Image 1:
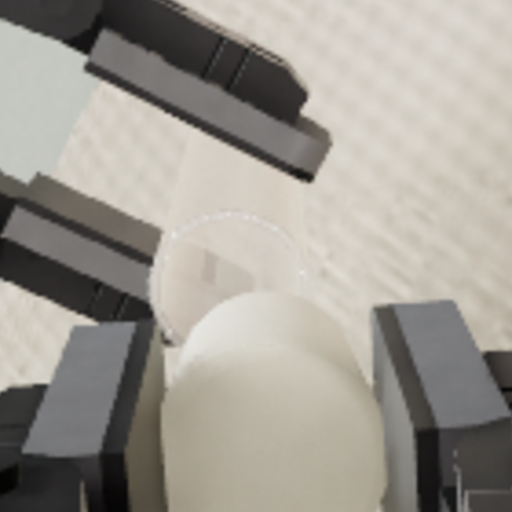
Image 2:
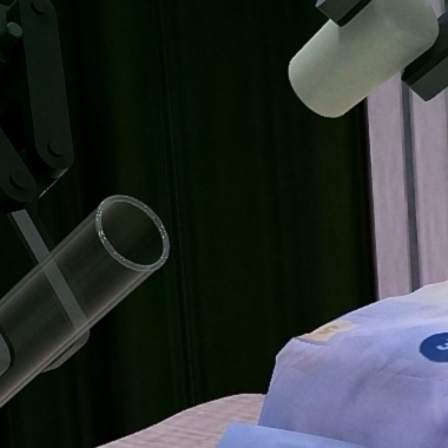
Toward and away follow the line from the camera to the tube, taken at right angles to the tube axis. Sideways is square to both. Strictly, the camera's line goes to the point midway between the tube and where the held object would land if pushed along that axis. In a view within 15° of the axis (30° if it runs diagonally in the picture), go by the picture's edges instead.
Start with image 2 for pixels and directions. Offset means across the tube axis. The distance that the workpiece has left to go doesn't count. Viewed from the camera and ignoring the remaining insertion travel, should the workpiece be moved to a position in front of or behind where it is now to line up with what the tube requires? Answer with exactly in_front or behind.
in_front

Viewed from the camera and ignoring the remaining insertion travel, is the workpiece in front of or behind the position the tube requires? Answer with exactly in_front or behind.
behind

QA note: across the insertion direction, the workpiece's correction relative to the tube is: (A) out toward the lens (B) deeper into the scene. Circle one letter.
A
